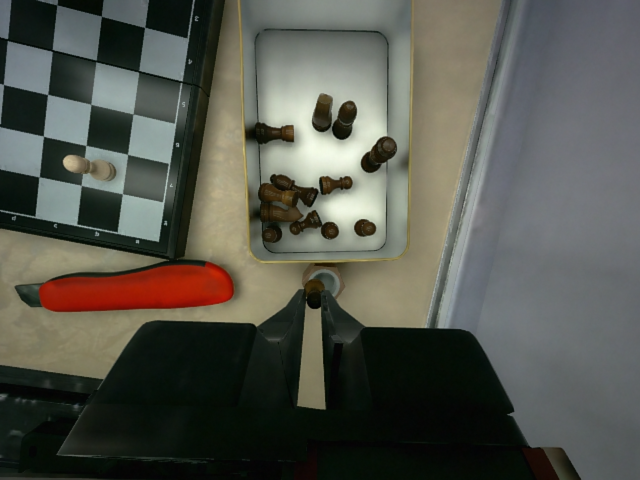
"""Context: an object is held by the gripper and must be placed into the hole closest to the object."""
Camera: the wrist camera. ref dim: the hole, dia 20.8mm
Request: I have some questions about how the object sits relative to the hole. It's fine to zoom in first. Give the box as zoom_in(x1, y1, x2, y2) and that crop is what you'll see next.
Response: zoom_in(260, 240, 360, 340)
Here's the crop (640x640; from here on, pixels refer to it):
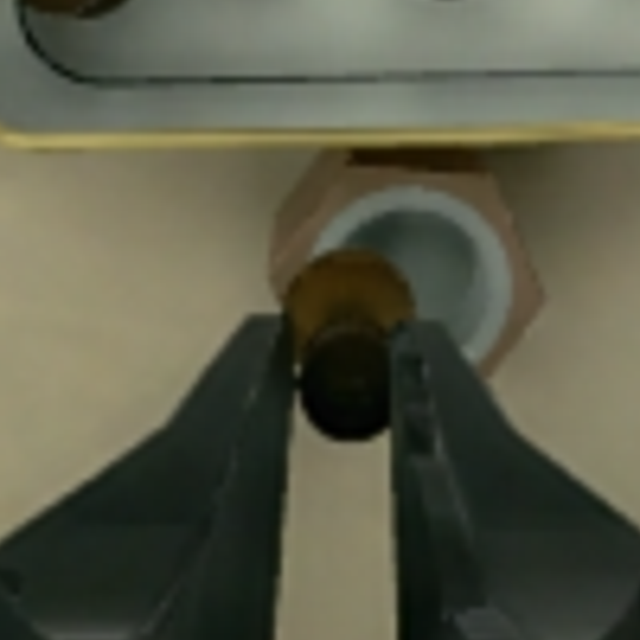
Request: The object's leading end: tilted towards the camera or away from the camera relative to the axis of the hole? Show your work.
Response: Leading end at (349, 305)
20 mm back along its center line: (351, 372)
If it were straight, that would be at (352, 362)
The difference has a component of 9.4 px away from the camera
At about 8.99 px/mm, that's 9.4 / 8.99 = 1.0 mm
Its rear end leans asin(1.0 / 20) = 3° that way, so its leading end points towards the camera
Final answer: Towards
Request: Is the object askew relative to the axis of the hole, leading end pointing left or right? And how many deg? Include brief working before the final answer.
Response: Leading end at (349, 305)
20 mm back along its center line: (351, 372)
If it were straight, that would be at (352, 362)
The difference has a component of 2.9 px left
At about 9.27 px/mm, that's 2.9 / 9.27 = 0.3 mm
Its rear end leans asin(0.3 / 20) = 1° that way, so its leading end points right
Final answer: Right, 1 degree
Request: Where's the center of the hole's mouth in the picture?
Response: (407, 289)
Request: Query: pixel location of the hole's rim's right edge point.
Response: (490, 277)
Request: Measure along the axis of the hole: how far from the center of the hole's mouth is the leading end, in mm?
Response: Hard to tell at this size: roughly 0 to 14 mm. A closer look would settle it.
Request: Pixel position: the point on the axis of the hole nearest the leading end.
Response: (409, 299)
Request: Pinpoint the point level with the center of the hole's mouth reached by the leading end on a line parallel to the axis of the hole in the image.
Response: (348, 296)
